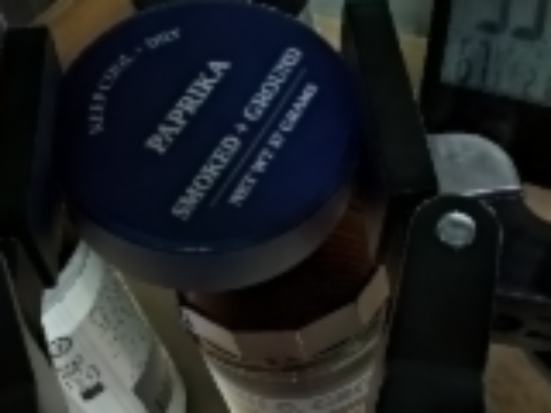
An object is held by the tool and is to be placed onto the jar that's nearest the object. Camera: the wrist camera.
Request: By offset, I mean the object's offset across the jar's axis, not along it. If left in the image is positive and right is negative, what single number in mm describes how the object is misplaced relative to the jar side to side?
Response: +7.0 mm
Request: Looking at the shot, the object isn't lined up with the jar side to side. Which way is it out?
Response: Left
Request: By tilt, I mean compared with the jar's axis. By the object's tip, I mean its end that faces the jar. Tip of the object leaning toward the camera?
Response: No
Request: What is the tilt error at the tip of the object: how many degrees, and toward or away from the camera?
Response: 14° away from the camera
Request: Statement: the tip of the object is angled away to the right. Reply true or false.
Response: false
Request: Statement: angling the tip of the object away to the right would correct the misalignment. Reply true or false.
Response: true
